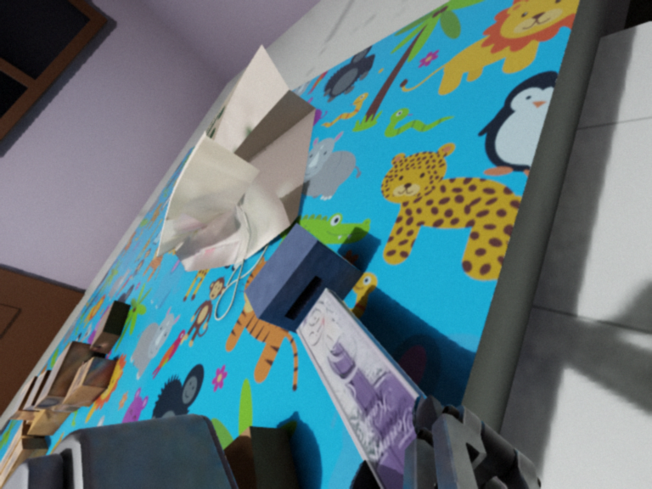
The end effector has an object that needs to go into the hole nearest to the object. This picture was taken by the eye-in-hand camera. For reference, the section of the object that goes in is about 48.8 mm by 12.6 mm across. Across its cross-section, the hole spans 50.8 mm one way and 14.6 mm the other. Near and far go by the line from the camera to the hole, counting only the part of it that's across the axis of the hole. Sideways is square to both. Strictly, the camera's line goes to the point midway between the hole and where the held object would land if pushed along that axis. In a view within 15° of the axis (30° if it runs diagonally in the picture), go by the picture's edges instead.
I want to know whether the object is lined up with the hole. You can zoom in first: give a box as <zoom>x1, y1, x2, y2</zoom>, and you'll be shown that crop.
<zoom>230, 230, 470, 470</zoom>
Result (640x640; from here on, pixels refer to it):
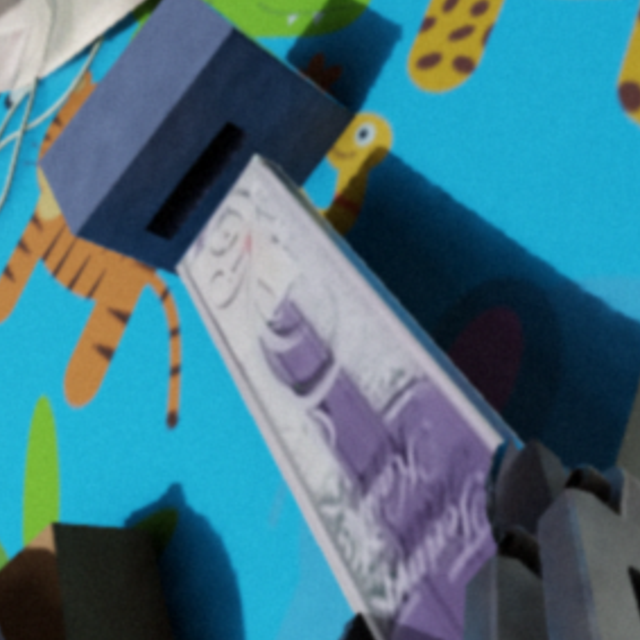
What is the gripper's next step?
Swing the object's tail end 2 deg right and 5 deg away from the camera, pivoting on its leading end. Roll it 3 deg clockwise, as seen from its tail end. Then guide it straight in.
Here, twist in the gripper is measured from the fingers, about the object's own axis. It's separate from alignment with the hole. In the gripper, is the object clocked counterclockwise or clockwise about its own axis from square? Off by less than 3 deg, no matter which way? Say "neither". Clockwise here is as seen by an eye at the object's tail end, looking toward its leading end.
neither
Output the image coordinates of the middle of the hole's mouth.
[198, 181]
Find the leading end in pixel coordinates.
[226, 215]
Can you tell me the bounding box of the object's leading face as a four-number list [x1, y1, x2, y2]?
[173, 152, 278, 276]
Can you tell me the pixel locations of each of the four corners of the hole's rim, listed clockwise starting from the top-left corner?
[227, 120], [252, 135], [171, 241], [143, 229]
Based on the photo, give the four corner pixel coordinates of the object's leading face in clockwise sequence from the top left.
[255, 152], [278, 165], [199, 276], [173, 266]
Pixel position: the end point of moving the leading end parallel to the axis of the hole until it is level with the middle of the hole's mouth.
[199, 180]
